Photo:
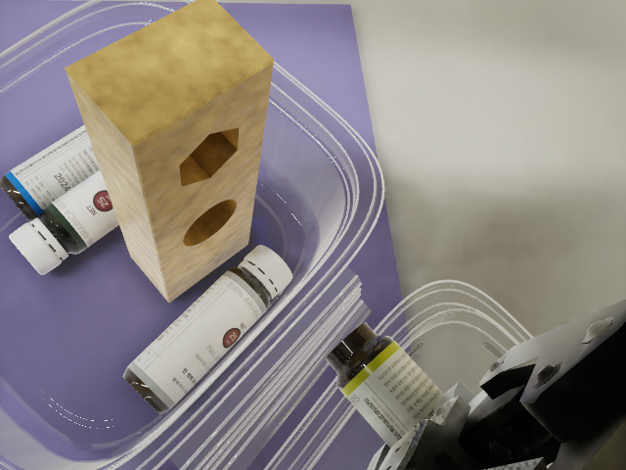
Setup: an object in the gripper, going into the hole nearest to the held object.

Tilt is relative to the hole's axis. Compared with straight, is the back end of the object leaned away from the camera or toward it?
Toward the camera
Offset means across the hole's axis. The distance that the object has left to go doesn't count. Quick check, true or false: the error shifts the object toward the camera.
True
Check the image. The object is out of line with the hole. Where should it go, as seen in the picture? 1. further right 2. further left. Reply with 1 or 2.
2
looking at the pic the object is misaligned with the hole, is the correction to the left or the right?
to the left
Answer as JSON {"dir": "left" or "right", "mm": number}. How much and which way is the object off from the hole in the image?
{"dir": "right", "mm": 8.0}
